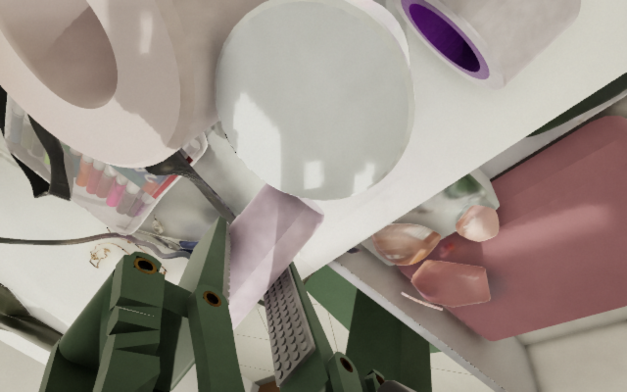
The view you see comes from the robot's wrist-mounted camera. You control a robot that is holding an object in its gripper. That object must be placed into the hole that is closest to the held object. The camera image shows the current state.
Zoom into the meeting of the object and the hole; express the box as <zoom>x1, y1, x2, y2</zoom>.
<zoom>160, 0, 540, 380</zoom>
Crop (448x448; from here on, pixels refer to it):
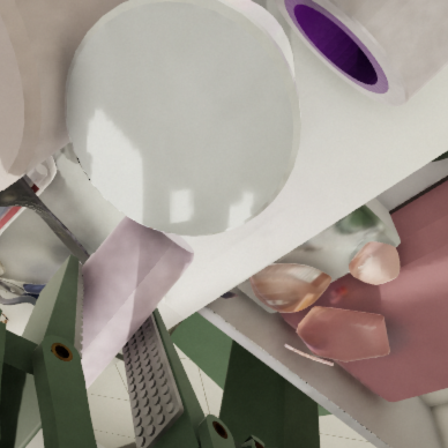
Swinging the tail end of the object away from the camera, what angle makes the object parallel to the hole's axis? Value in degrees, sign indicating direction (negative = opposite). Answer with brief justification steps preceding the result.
If it were straight, the object would be seen about 113° from end-on
It's seen about 97° from end-on
Its tail end leans 113 - 97 = 16° towards the camera, so its leading end points away from the camera
So: 16
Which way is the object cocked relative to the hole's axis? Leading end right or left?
Left
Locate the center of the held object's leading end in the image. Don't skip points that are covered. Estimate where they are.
[166, 229]
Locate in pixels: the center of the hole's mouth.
[334, 46]
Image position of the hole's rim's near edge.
[346, 33]
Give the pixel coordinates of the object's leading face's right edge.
[195, 253]
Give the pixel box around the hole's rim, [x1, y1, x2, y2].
[293, 4, 377, 84]
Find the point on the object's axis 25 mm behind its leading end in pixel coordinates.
[132, 271]
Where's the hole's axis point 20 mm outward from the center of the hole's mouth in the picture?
[290, 94]
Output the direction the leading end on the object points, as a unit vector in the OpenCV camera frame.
[0.64, -0.76, -0.10]
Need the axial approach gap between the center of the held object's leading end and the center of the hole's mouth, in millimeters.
93.7
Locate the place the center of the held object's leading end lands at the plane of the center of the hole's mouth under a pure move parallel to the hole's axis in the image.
[332, 47]
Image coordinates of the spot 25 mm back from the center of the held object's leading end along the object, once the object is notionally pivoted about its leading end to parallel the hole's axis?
[134, 265]
